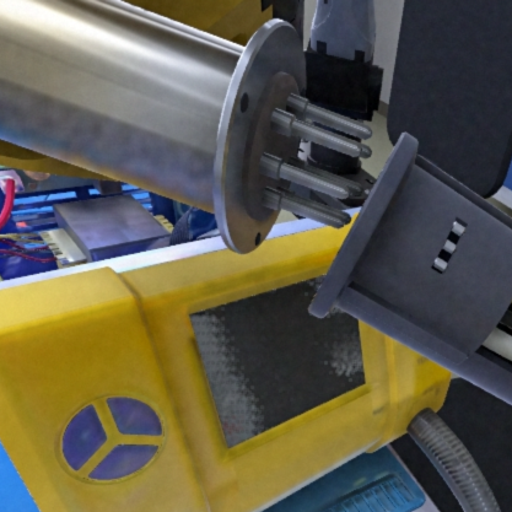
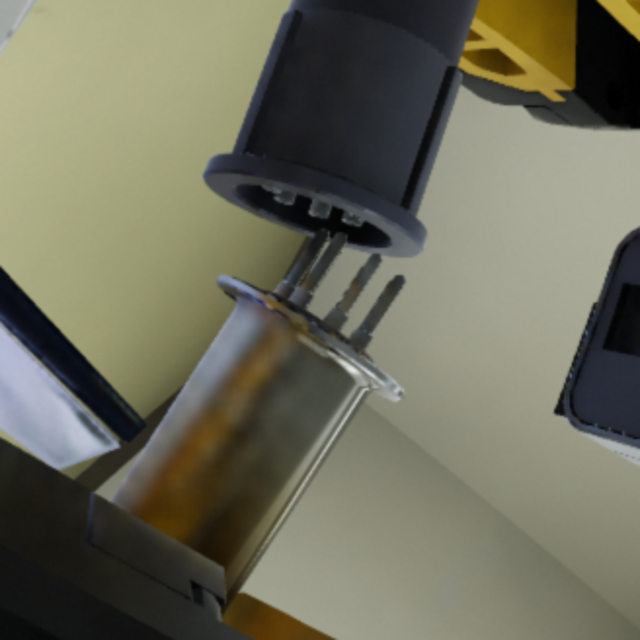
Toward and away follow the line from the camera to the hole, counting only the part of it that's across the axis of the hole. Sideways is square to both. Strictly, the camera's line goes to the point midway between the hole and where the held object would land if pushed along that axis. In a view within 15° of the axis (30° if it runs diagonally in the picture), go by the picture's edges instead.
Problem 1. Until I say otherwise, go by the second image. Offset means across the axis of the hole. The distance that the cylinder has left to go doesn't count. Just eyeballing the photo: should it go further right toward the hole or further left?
It should go further left.
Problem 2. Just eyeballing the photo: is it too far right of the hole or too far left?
It's too far right.
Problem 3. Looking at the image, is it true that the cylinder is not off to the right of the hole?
No
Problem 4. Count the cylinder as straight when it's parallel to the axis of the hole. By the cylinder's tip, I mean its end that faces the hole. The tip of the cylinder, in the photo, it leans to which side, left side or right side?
right
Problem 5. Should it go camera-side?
Yes.
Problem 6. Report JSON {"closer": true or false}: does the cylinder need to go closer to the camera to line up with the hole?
{"closer": true}
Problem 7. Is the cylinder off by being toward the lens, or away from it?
Away from the lens, 3 mm.
